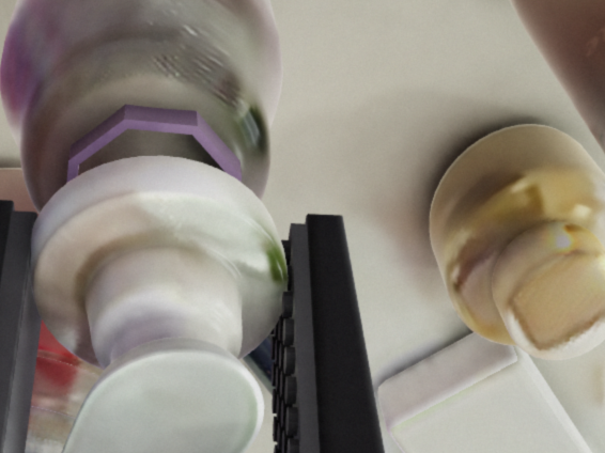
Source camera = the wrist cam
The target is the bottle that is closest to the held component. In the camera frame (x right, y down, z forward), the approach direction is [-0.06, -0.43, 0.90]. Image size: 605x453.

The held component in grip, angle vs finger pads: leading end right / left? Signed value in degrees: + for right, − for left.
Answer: -3
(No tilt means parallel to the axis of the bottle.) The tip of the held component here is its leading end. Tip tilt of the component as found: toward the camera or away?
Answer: As found, the tip is tilted 11° toward the camera.
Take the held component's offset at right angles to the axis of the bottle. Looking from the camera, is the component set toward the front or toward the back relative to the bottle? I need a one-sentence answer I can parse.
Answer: It is set toward the front.
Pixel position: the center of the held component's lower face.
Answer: [155, 251]
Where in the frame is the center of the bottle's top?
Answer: [151, 200]
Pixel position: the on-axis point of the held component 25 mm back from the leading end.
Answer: [157, 404]
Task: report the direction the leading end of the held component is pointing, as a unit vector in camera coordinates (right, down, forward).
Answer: [-0.06, -0.60, 0.80]
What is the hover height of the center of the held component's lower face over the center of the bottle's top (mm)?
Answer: 23.4 mm
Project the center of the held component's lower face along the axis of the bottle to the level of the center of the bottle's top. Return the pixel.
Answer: [153, 166]
